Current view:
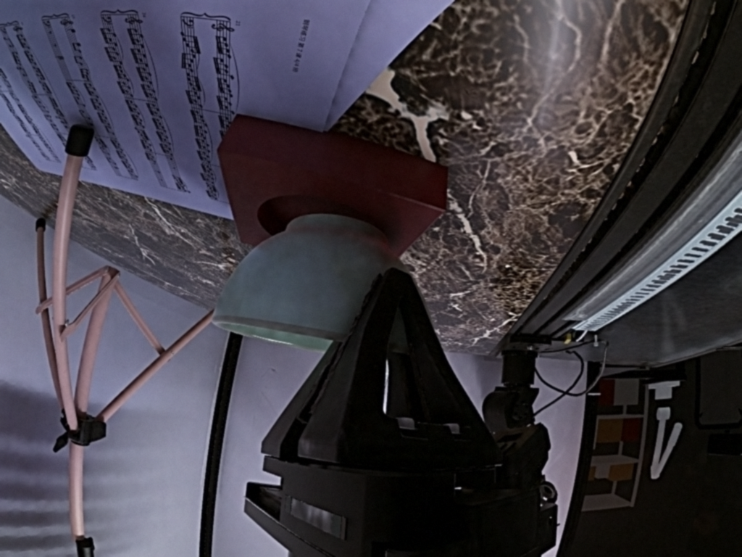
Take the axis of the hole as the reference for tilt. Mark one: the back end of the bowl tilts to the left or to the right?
right

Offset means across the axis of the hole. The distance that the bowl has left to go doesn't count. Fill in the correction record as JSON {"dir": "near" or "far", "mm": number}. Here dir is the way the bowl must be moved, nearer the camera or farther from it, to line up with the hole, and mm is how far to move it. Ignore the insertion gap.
{"dir": "far", "mm": 5.0}

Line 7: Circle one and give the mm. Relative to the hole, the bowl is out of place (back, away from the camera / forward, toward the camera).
Forward, toward the camera, 5.0 mm

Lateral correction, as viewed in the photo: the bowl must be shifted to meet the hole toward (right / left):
Left

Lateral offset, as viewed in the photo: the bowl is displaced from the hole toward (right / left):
Right

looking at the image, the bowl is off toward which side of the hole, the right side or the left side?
the right side

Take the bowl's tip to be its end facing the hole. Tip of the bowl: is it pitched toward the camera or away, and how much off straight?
Toward, 3°

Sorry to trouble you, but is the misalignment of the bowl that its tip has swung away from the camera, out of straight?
No

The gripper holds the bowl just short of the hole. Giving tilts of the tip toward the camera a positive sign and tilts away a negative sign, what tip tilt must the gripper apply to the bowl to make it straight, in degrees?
-3°
